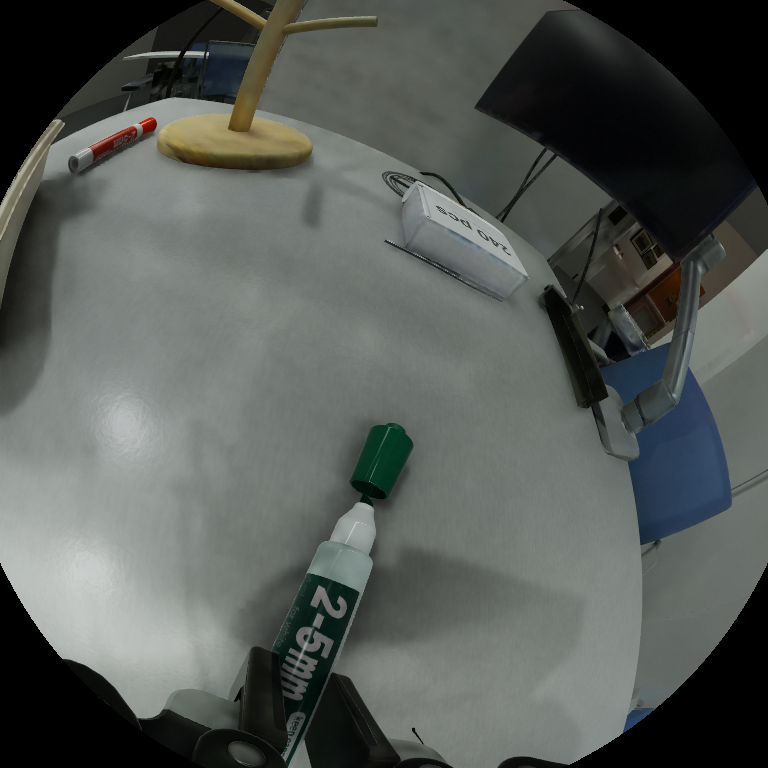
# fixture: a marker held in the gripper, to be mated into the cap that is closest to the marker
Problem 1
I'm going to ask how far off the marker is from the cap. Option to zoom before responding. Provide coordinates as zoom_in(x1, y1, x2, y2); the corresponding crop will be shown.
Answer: zoom_in(310, 440, 430, 560)
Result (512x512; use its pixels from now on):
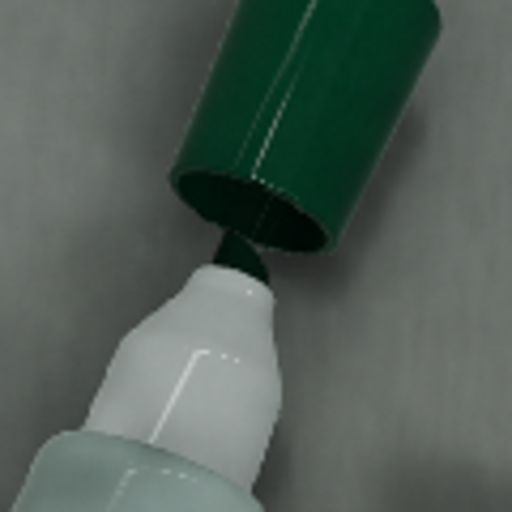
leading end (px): (240, 236)
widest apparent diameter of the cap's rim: 161 px
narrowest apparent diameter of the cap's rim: 52 px
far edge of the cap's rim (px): (241, 236)
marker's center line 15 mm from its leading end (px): (177, 396)
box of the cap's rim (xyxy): [177, 172, 326, 251]
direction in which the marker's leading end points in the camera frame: [0.28, -0.60, 0.75]
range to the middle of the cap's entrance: 10.6 cm
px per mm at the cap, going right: 12.0
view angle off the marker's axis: 63 degrees
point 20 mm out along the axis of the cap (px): (154, 426)
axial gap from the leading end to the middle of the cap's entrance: 3 mm
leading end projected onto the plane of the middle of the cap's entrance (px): (255, 204)

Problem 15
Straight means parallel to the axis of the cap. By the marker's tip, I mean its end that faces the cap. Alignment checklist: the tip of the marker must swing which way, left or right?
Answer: right

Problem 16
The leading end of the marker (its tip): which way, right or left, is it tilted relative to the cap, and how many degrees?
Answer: Left, 3°

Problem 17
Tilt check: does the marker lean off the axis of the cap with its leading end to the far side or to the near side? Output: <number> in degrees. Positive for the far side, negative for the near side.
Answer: 9

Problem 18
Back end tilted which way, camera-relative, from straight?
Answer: Toward the camera.

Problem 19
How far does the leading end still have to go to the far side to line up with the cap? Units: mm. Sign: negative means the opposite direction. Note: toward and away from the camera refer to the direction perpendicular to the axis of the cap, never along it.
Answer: 3
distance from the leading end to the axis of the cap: 3 mm
